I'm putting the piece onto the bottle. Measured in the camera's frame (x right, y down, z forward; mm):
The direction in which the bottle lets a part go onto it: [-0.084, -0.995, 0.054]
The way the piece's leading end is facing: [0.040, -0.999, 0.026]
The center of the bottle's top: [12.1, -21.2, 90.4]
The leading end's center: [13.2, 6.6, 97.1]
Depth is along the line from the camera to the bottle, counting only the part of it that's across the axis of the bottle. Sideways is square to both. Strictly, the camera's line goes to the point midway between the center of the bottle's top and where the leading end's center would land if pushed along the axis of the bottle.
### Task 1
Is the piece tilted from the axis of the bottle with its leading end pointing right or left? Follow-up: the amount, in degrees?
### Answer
right, 7 deg
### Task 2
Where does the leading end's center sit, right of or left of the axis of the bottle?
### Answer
left
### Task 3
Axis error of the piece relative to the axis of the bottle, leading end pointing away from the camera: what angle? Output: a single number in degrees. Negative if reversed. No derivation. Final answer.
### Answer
-1
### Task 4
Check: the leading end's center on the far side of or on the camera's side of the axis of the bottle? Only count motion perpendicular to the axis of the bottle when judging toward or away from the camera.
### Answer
far side
